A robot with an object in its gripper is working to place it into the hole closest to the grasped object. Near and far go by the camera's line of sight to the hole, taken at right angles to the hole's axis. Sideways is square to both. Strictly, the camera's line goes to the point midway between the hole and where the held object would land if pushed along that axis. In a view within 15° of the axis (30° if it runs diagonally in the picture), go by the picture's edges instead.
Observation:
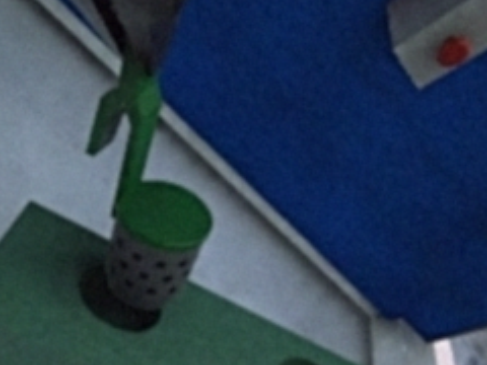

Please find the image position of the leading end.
[141, 283]

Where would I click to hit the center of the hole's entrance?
[120, 296]

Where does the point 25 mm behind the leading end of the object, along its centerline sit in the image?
[163, 218]

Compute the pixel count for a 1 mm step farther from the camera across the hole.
2.2

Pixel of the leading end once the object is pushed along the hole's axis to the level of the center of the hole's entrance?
[137, 290]

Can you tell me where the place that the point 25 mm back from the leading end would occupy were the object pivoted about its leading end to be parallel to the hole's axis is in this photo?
[181, 217]

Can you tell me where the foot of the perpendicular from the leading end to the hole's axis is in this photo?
[124, 290]

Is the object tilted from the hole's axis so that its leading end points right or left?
right

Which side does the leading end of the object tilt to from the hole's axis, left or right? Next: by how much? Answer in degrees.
9° right

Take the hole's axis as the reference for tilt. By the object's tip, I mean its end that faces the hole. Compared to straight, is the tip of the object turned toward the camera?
No

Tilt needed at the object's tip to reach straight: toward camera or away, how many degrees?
Toward, 10°

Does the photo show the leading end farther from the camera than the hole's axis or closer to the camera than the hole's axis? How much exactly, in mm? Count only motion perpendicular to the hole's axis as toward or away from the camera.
7 mm farther

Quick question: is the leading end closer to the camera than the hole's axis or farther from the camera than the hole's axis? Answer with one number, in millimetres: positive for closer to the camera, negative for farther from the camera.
-7
